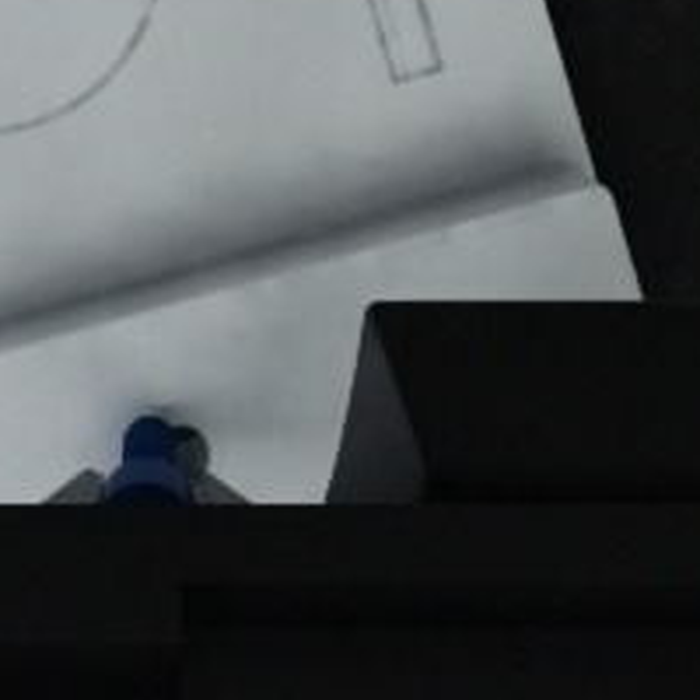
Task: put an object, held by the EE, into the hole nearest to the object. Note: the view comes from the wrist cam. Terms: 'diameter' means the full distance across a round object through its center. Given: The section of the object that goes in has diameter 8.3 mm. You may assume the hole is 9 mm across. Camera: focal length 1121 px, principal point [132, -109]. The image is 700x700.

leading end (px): [150, 442]
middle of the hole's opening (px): [180, 455]
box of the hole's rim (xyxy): [151, 426, 209, 484]
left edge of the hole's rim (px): [151, 455]
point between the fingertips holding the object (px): [140, 499]
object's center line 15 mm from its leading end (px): [146, 487]
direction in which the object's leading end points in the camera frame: [0.05, 0.07, 1.00]
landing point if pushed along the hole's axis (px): [150, 436]
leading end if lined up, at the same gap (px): [180, 462]
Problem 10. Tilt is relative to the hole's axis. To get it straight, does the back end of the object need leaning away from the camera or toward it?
Away from the camera
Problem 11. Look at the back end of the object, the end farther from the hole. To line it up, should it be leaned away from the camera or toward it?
Away
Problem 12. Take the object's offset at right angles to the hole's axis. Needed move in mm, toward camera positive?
-3 mm
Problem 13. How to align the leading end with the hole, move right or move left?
right
